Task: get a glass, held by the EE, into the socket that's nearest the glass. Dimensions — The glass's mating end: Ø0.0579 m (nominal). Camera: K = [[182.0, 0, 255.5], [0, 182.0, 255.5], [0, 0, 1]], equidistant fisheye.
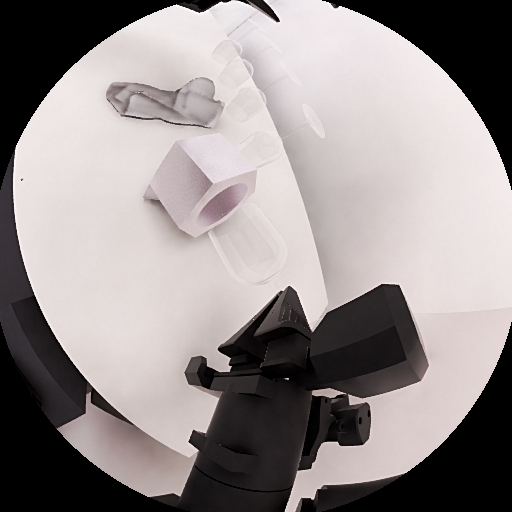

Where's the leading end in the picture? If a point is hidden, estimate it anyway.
(233, 220)
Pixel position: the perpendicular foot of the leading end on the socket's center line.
(232, 217)
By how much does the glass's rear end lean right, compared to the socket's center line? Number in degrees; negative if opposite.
-6
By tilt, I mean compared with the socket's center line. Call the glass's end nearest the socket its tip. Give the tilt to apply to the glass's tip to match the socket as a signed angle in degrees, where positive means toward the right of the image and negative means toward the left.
-6°
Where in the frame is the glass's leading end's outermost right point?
(256, 204)
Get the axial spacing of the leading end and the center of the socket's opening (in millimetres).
14.5 mm
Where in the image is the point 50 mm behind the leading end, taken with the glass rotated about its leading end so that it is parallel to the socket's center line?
(266, 260)
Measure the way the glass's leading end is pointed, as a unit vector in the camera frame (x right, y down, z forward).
[-0.54, -0.83, 0.12]
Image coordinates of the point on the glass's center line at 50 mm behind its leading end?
(261, 264)
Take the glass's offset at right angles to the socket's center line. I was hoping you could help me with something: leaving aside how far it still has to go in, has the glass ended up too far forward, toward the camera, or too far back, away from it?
back
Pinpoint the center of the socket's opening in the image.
(222, 206)
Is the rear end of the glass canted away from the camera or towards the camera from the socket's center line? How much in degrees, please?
towards, 6 degrees
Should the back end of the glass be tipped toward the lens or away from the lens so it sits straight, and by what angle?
Away from the lens, 6°
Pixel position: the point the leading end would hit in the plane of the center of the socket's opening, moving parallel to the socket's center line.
(223, 209)
